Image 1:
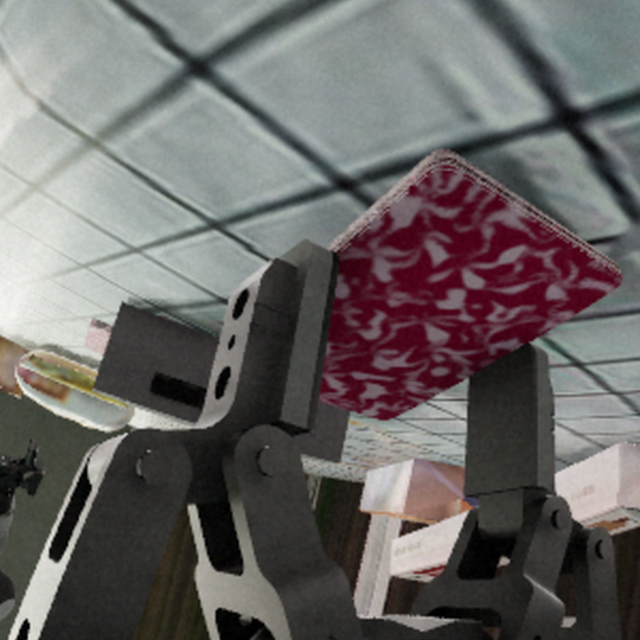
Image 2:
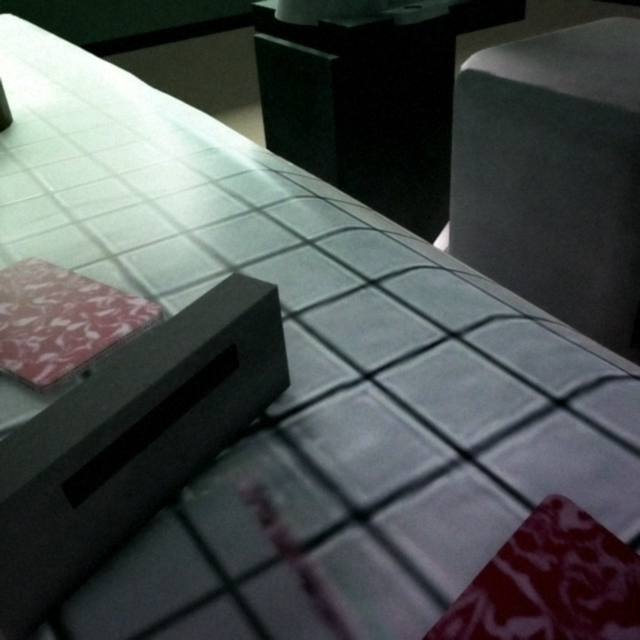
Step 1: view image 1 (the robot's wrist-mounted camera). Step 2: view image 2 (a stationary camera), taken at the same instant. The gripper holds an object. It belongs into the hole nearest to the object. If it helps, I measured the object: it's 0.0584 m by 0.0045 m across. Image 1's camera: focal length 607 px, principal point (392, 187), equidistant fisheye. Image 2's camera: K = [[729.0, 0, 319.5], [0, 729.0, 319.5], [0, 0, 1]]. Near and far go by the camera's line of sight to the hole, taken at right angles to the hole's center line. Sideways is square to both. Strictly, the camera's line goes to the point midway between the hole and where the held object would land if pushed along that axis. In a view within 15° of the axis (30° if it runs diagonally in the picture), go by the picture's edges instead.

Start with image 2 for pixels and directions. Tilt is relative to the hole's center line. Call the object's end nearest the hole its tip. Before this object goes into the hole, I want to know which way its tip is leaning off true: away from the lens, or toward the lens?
Toward the lens

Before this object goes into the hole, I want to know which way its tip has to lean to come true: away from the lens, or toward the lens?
Away from the lens

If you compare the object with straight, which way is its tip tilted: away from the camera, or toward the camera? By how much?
Toward the camera, 10.0 degrees

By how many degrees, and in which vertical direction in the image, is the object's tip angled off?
18.1° up

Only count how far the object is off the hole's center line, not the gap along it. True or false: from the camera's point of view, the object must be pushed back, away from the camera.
True

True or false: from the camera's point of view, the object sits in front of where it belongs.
True

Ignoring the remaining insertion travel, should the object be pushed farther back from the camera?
Yes.

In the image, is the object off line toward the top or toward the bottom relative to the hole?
Toward the bottom

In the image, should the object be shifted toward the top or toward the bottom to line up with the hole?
Toward the top
